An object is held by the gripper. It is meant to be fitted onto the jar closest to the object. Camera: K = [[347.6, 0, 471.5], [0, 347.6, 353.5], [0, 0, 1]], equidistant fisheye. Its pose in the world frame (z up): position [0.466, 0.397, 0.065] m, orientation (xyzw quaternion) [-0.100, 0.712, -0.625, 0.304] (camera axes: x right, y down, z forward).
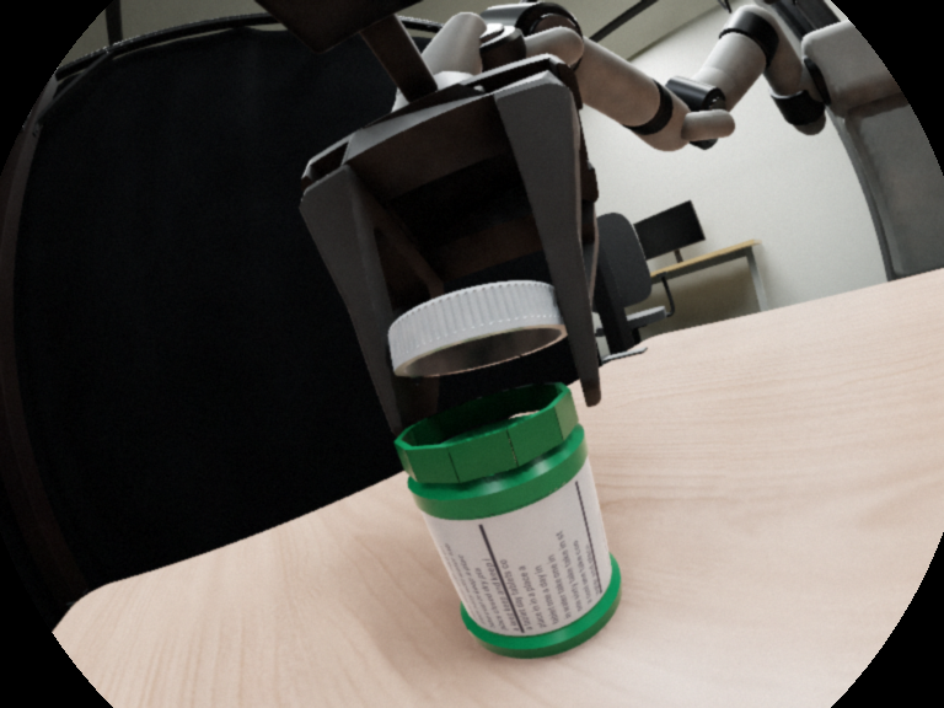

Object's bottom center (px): (483, 354)
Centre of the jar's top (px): (481, 411)
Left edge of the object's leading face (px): (397, 376)
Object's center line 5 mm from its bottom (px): (478, 334)
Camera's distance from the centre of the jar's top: 6.8 cm
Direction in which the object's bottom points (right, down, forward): [0.23, 0.96, -0.18]
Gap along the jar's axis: 9.7 mm
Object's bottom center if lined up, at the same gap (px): (465, 364)
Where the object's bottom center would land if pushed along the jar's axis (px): (496, 394)
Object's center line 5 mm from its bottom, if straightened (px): (476, 334)

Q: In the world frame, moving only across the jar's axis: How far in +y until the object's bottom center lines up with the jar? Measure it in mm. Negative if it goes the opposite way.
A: 13.0

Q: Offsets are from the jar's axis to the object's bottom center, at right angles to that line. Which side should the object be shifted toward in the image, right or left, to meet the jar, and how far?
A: Left, 4.1 mm

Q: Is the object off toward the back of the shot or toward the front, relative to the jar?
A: Toward the back

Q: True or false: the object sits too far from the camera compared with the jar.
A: True

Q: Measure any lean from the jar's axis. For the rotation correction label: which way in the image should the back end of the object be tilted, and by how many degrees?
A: Left, 4.1°

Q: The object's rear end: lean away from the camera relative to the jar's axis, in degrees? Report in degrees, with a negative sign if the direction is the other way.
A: 12.0

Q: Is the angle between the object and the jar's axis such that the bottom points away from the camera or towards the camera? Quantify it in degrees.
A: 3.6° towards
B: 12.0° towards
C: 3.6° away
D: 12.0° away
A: B

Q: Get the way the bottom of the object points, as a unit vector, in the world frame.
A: [-0.06, 0.21, -0.98]

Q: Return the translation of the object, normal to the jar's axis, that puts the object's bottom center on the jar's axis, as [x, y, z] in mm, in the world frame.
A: [-3.7, 13.0, 0.0]
